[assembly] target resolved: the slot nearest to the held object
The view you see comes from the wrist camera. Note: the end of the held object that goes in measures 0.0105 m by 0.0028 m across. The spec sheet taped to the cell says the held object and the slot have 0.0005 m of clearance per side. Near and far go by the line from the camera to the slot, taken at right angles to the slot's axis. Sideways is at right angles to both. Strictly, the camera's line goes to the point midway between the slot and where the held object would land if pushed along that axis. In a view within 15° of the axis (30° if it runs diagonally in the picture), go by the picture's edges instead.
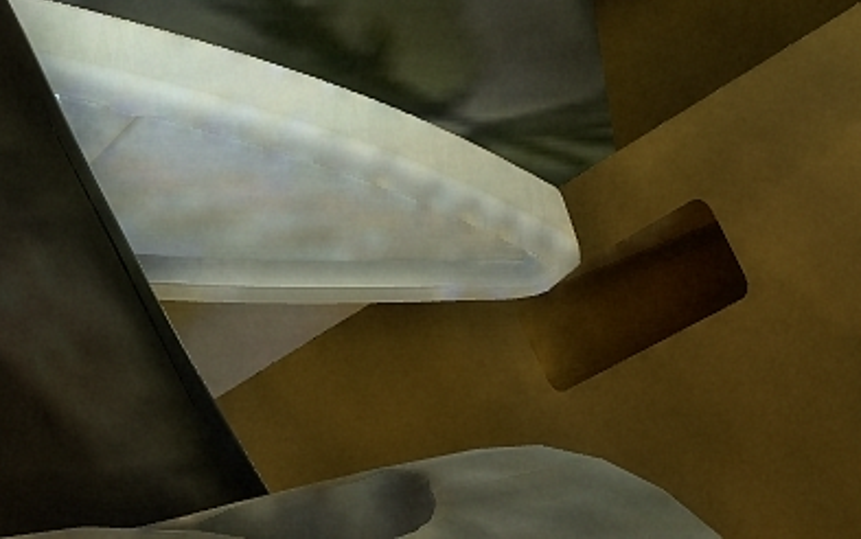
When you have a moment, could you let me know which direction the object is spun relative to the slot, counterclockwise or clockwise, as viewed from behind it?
Counterclockwise
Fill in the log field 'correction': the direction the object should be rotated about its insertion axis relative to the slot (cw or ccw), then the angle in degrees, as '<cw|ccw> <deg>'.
cw 10
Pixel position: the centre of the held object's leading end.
(557, 246)
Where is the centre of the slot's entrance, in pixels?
(626, 299)
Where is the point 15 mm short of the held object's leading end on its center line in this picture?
(218, 186)
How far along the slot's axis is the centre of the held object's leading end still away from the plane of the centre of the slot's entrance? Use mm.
3 mm
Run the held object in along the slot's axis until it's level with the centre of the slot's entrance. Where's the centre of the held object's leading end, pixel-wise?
(611, 226)
